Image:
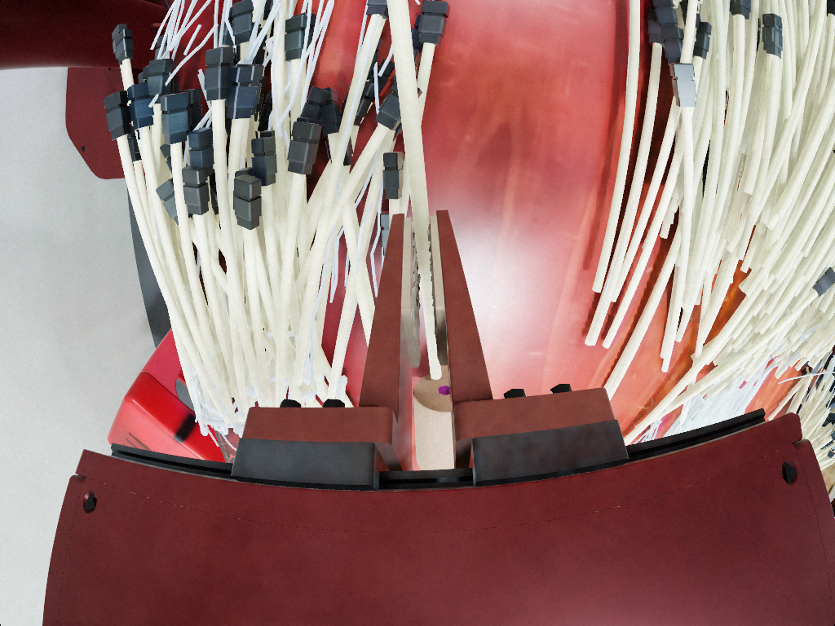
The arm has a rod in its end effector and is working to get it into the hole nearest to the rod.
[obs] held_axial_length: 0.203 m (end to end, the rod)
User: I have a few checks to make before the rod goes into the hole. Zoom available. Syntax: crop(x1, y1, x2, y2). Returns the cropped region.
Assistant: crop(380, 310, 480, 410)
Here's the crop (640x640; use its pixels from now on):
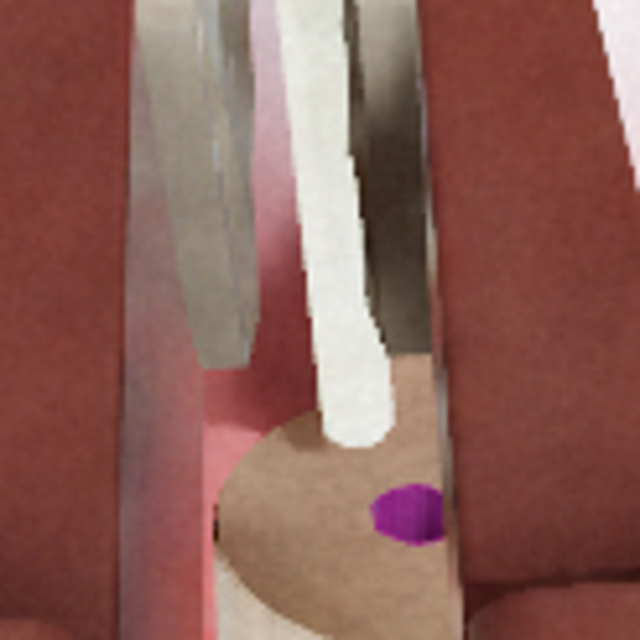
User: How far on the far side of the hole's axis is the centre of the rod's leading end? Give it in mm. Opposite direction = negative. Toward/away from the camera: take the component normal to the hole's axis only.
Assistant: +0.2
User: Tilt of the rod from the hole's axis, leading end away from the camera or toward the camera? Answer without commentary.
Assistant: Away
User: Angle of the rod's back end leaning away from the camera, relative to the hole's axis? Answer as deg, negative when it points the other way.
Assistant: -15
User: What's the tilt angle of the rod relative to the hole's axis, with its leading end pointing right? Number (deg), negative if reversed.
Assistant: +3
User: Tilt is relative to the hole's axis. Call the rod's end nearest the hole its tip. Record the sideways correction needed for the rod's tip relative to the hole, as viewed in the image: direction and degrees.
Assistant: Left, 3°
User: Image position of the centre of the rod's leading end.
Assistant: (357, 418)
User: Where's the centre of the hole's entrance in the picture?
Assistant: (417, 514)
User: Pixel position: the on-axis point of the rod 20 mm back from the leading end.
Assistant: (340, 230)
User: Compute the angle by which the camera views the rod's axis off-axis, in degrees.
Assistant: 37
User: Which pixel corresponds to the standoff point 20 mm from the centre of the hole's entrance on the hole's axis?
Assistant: (423, 289)
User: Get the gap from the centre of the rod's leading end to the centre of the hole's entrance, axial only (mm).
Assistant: 8.6
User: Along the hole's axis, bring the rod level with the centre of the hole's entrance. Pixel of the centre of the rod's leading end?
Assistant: (357, 511)
